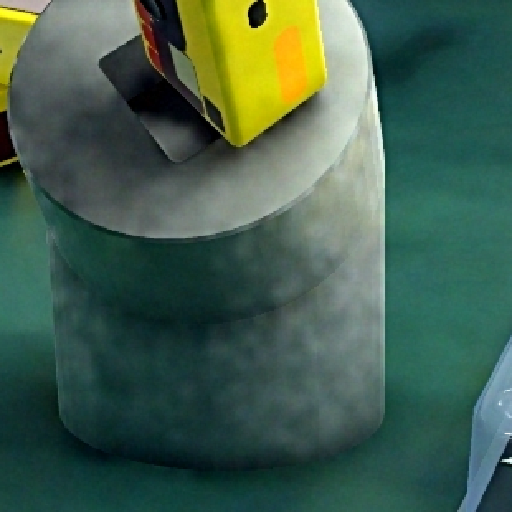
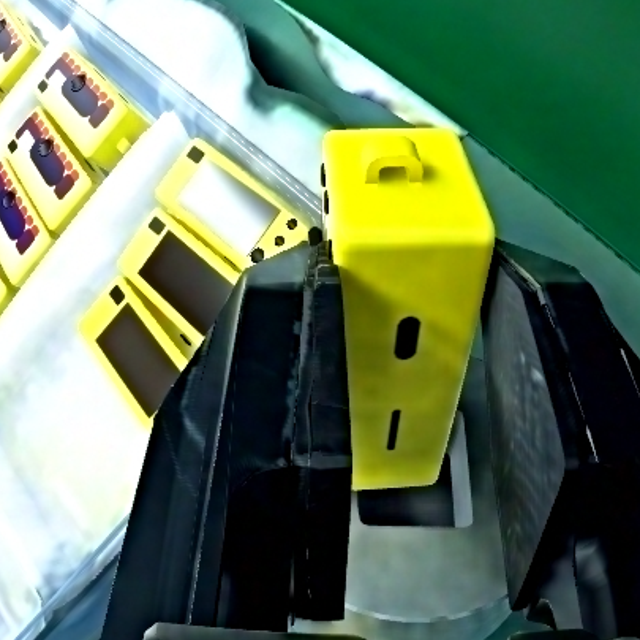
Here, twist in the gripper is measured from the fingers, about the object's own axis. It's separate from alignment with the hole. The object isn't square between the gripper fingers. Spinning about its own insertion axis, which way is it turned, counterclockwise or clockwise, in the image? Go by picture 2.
counterclockwise
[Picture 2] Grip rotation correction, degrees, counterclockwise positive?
-5°
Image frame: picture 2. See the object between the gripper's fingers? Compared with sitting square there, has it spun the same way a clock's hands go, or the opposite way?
It has spun the opposite way to a clock's hands, by 5°.
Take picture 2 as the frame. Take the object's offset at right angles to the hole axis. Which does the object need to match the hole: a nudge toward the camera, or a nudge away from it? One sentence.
It needs a nudge toward the camera.
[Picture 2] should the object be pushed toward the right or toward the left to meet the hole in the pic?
toward the right
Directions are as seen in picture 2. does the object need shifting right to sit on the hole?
yes
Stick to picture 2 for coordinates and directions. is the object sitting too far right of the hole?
no
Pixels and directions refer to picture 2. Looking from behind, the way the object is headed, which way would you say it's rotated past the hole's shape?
Counterclockwise.
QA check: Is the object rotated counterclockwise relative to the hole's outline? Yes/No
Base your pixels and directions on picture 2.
Yes
